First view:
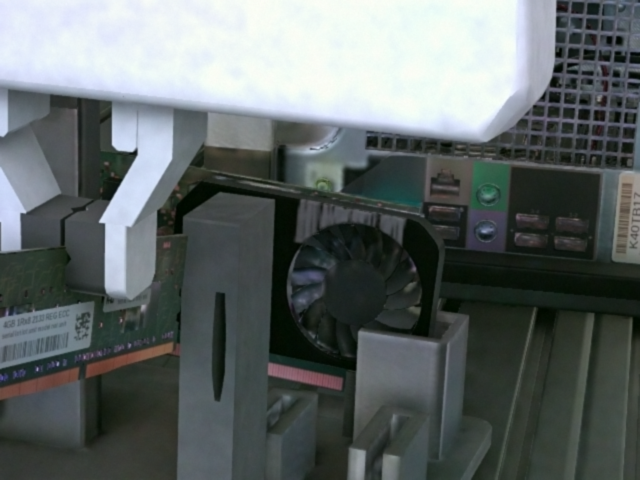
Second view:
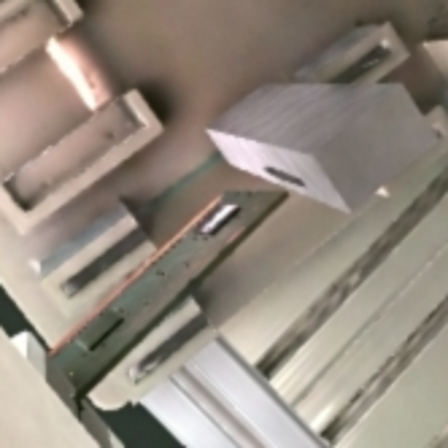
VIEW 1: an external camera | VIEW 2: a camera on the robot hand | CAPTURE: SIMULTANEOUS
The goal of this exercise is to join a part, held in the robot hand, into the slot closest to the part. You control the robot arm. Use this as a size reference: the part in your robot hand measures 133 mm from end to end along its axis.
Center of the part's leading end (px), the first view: [179, 292]
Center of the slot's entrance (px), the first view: [218, 347]
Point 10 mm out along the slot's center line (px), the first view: [205, 359]
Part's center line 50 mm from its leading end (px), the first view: [104, 306]
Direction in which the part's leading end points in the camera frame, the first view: [0.27, -0.04, 0.96]
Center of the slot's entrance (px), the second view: [282, 175]
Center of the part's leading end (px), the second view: [255, 192]
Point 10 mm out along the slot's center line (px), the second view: [253, 197]
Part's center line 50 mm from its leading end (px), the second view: [95, 342]
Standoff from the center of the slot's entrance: 12.0 mm
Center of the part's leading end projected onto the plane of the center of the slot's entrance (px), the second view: [293, 162]
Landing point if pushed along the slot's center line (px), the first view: [197, 279]
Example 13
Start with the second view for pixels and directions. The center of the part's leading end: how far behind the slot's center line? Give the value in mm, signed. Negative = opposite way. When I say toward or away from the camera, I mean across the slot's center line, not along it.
-19.7
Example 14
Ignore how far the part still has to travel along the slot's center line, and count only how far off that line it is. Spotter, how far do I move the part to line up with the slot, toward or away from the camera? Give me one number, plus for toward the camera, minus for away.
-19.7 mm
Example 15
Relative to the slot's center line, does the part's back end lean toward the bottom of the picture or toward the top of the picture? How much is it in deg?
Down, 5°
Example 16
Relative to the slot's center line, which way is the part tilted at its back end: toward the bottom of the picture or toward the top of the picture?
Down
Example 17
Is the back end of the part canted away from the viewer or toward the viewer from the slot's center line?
Toward
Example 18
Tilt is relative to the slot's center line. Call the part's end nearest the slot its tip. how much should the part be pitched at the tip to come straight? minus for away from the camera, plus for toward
+13°
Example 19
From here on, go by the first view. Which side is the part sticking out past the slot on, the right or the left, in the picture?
left
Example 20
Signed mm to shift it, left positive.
-6.0 mm
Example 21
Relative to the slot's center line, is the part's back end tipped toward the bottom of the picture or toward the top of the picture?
Up
